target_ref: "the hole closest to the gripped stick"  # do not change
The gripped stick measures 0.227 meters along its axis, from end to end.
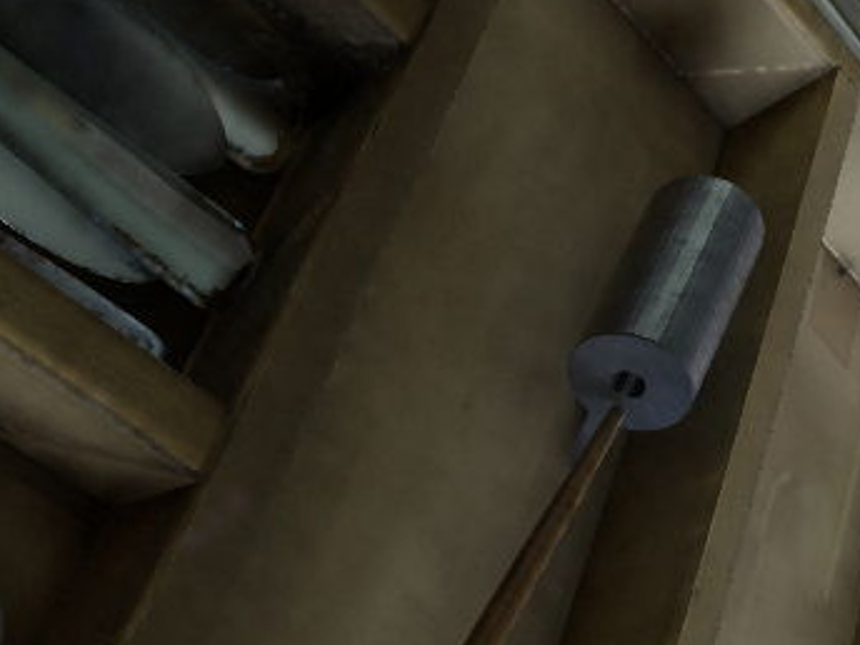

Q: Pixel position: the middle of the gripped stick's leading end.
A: (618, 408)
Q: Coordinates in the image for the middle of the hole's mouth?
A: (628, 384)
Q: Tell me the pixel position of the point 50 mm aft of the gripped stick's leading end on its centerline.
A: (511, 596)
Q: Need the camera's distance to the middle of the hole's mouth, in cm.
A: 23.5 cm
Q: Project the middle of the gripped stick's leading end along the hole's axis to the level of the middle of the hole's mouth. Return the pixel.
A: (624, 397)
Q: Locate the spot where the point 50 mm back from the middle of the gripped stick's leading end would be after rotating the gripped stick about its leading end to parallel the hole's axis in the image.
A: (524, 606)
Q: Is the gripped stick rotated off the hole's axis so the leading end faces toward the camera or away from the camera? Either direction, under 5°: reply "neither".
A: neither
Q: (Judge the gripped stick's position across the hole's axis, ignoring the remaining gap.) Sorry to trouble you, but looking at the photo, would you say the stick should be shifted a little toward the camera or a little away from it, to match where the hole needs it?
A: toward
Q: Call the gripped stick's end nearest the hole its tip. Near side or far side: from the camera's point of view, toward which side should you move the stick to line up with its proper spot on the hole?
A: Near side
